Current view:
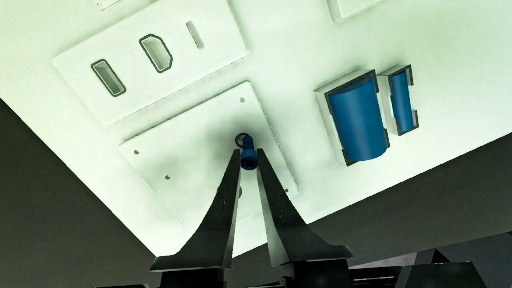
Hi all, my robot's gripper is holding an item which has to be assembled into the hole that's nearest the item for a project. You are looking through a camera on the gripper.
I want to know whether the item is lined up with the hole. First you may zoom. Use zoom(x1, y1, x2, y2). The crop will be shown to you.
zoom(180, 80, 280, 180)
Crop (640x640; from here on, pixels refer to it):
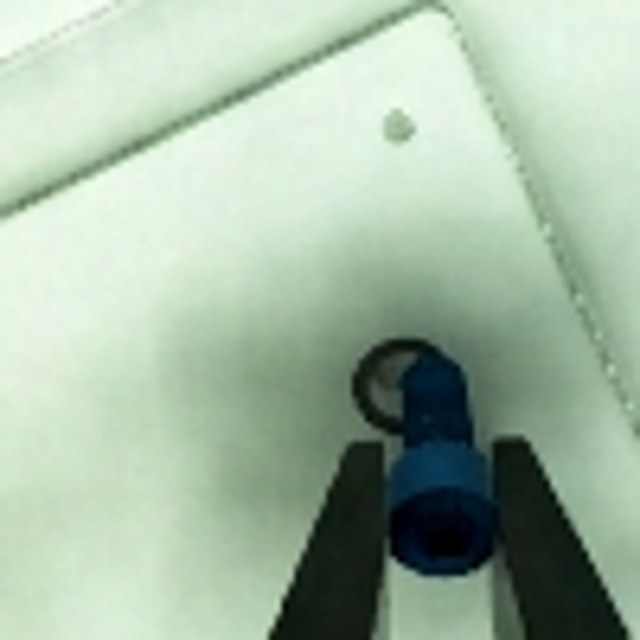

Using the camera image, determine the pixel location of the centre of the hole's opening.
(404,387)

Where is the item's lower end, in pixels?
(432,382)

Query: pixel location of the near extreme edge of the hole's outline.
(398,354)

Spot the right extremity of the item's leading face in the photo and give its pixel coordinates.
(466,377)

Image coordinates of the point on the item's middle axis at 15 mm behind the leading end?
(437,454)

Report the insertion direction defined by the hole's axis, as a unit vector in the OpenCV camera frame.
[-0.12, -0.35, 0.93]

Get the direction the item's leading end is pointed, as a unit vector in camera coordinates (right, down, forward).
[-0.07, -0.56, 0.82]

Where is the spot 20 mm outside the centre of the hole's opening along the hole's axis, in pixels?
(414,447)

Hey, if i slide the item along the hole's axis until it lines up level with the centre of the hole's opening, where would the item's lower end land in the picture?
(431,376)

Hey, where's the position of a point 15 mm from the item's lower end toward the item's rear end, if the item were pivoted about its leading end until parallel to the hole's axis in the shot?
(443,426)

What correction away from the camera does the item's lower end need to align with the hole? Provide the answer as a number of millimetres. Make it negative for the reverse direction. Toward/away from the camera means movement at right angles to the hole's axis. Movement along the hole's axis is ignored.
+1

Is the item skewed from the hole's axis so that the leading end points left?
No

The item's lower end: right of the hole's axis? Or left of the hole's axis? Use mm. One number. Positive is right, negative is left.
+4

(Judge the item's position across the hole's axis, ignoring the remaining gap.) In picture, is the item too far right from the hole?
Yes

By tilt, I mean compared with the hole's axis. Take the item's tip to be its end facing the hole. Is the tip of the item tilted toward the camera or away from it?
toward

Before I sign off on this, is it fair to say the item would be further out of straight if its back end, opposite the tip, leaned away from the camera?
Yes
